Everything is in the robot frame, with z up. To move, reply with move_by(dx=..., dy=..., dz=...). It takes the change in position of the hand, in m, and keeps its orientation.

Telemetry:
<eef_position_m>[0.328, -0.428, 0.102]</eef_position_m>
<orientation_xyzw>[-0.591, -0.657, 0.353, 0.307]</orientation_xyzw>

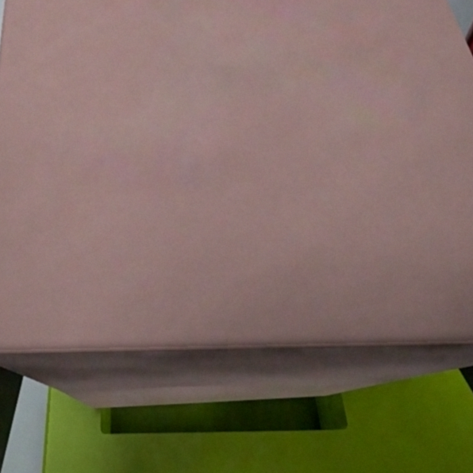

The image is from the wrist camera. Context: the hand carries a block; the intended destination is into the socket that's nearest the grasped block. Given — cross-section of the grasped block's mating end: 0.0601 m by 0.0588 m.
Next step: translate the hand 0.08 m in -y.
move_by(dx=0.000, dy=-0.080, dz=0.000)
